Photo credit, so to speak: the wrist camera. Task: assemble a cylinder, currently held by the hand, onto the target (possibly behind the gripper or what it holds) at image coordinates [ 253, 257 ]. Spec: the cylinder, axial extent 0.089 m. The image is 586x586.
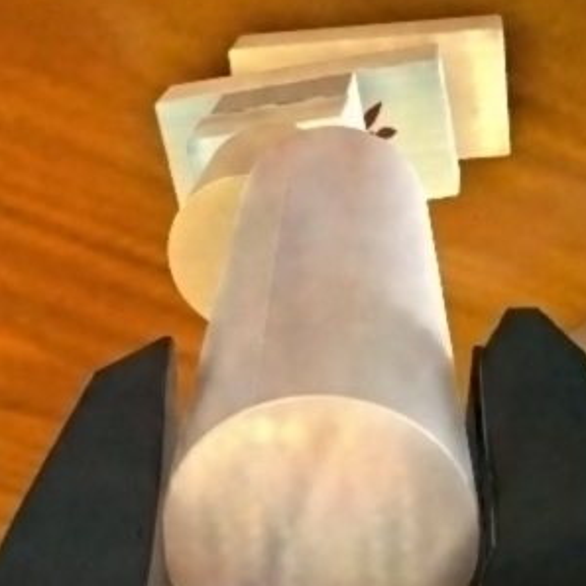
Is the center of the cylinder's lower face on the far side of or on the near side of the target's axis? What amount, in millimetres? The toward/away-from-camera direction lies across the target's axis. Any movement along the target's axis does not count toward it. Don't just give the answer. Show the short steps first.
Leading end at (333, 215), target at (253, 257)
Gap along the axis ≈ 8.1 mm
Pushed straight on, it lands at (337, 197)
Its miss has a component of 84.1 px to the near side
Scale that way ≈ 5.55 px/mm
Offset = 84.1 / 5.55 = 15.2 mm
Answer: near side, 15.2 mm
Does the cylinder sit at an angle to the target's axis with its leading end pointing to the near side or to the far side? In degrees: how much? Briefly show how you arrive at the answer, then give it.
If it were straight, the cylinder would be seen about 22° from end-on
It's seen about 20° from end-on
Its rear end leans 22 - 20 = 2° to the near side, so its leading end points to the far side
Answer: far side, 2°
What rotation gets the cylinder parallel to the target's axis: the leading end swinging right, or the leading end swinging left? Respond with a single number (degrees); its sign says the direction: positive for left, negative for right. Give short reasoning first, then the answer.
Leading end at (333, 215)
50 mm back along its center line: (327, 355)
If it were straight, that would be at (293, 361)
The difference has a component of 30.2 px right
At about 8.24 px/mm, that's 30.2 / 8.24 = 3.7 mm
Its rear end leans asin(3.7 / 50) = 4° that way, so its leading end points left
Answer: -4
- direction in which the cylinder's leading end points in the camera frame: [0.01, -0.35, 0.94]
